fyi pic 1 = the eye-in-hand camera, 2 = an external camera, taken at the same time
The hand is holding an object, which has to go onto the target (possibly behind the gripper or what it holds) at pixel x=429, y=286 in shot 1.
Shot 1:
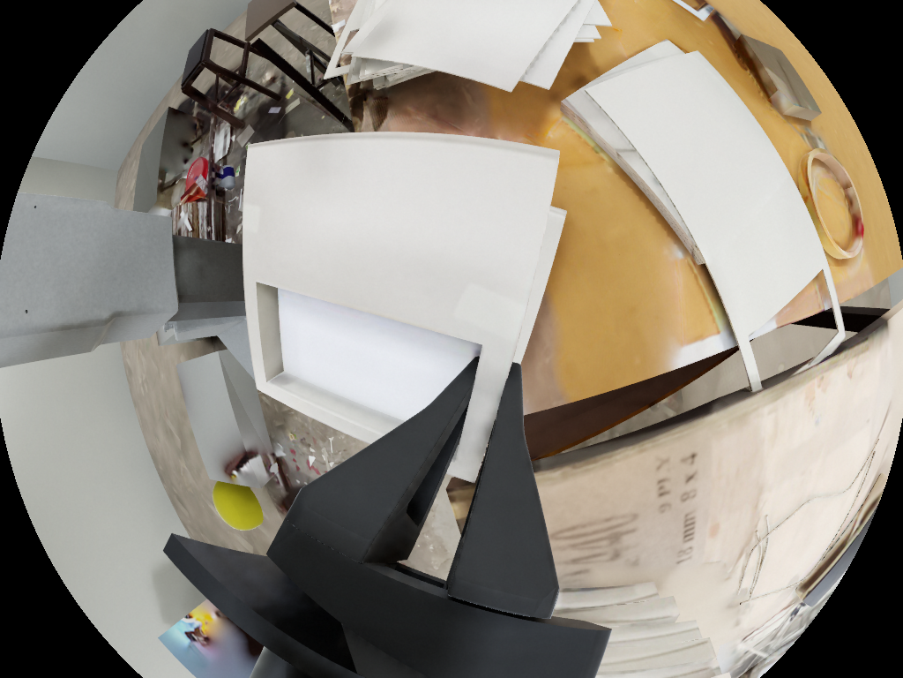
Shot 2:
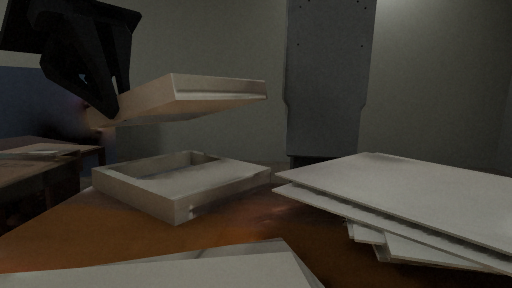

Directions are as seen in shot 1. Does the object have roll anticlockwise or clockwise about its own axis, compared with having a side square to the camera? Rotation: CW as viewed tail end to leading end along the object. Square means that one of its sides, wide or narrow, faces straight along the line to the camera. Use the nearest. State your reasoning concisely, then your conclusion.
Across its leading end, its midline runs from (367, 411) to (389, 142)
Square to the camera, that would run from (431, 419) to (319, 166)
So it's rolled about 33° clockwise
=> clockwise
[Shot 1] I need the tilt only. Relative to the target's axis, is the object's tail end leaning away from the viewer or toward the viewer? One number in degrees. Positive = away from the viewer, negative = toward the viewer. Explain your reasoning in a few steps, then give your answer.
Leading end at (372, 294)
10 mm back along its center line: (358, 300)
If it were straight, that would be at (359, 293)
The difference has a component of 0.8 px away from the viewer
At about 2.28 px/mm, that's 0.8 / 2.28 = 0.4 mm
Its tail end leans asin(0.4 / 10) = 2° that way, so its leading end points toward the viewer
=> 2
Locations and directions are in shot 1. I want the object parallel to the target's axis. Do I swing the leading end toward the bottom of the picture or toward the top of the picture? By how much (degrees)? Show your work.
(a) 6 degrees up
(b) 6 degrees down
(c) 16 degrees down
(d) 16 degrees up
Leading end at (372, 294)
10 mm back along its center line: (358, 300)
If it were straight, that would be at (359, 293)
The difference has a component of 7.2 px toward the bottom of the picture
At about 2.7 px/mm, that's 7.2 / 2.7 = 2.7 mm
Its tail end leans asin(2.7 / 10) = 16° that way, so its leading end points toward the top of the picture
=> c
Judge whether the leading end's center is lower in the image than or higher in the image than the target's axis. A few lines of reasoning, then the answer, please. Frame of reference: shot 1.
Leading end at (372, 294), target at (429, 286)
Gap along the axis ≈ 51.5 mm
Pushed straight on, it lands at (416, 296)
Its miss has a component of 11.4 px toward the bottom of the picture
Scale that way ≈ 1.83 px/mm
Offset = 11.4 / 1.83 = 6.2 mm
=> lower
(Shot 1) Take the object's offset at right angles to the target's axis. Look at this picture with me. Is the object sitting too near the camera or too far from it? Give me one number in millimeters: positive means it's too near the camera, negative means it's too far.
-6.8 mm
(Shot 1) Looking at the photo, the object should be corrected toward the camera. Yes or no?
Yes
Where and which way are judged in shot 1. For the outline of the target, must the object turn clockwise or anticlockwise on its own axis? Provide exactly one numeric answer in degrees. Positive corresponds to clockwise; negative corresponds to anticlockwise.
3
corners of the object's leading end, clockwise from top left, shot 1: (279, 148), (558, 163), (485, 453), (279, 373)
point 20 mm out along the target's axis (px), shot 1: (417, 284)
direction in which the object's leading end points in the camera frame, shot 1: [0.30, -0.36, 0.88]
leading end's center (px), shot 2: (183, 113)
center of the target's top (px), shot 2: (184, 167)
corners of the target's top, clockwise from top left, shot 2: (90, 168), (190, 149), (271, 167), (174, 201)
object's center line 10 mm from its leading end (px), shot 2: (181, 102)
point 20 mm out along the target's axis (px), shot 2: (184, 147)
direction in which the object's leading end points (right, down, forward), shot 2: [0.19, 0.98, 0.03]
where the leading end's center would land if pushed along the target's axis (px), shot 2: (184, 165)
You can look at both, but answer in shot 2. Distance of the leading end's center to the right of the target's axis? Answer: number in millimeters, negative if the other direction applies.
-0.3
